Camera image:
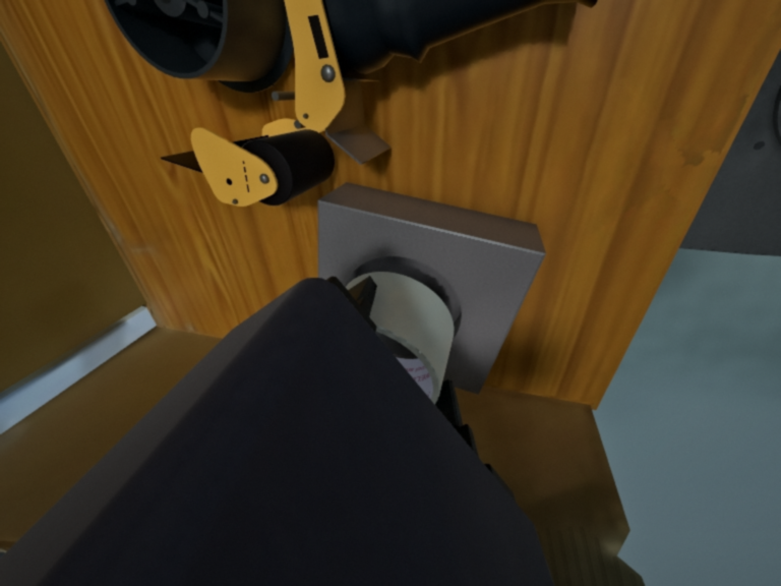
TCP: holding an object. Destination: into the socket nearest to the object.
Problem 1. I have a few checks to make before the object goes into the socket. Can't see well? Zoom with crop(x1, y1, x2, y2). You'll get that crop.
crop(260, 180, 510, 430)
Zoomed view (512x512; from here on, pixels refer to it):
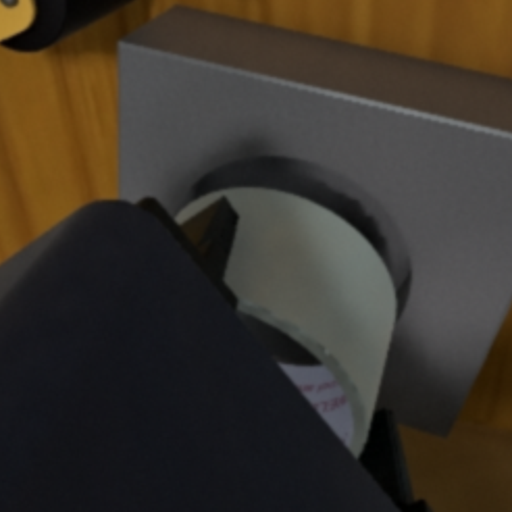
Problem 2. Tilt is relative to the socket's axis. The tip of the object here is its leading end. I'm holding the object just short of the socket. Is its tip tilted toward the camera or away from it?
Toward the camera.
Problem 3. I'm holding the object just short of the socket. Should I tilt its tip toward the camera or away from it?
Away from the camera.
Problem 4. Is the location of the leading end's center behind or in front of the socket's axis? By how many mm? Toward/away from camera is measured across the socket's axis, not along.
Behind, 1 mm
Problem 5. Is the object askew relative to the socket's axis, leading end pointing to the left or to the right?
Right
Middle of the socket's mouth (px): [285, 268]
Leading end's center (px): [274, 289]
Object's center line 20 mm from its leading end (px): [255, 329]
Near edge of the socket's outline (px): [327, 167]
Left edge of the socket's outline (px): [172, 220]
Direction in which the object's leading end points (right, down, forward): [0.32, -0.59, 0.74]
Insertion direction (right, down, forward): [0.27, -0.53, 0.81]
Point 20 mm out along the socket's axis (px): [270, 302]
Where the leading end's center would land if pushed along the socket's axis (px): [282, 269]
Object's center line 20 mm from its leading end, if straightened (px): [258, 326]
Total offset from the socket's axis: 1 mm
